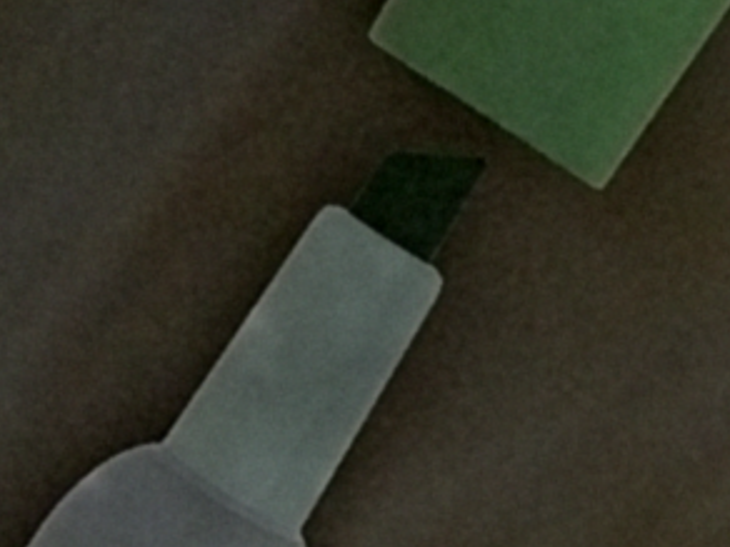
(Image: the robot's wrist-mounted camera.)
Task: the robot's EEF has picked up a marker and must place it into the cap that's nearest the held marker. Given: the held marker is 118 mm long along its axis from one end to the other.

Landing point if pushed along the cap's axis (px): (485, 114)
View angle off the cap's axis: 90 deg
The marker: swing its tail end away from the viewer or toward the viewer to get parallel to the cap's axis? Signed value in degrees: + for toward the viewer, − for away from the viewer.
-1
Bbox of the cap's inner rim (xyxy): [382, 47, 583, 179]
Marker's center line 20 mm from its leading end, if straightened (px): (272, 449)
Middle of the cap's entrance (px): (484, 114)
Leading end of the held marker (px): (465, 145)
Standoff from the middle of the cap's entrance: 2.0 mm
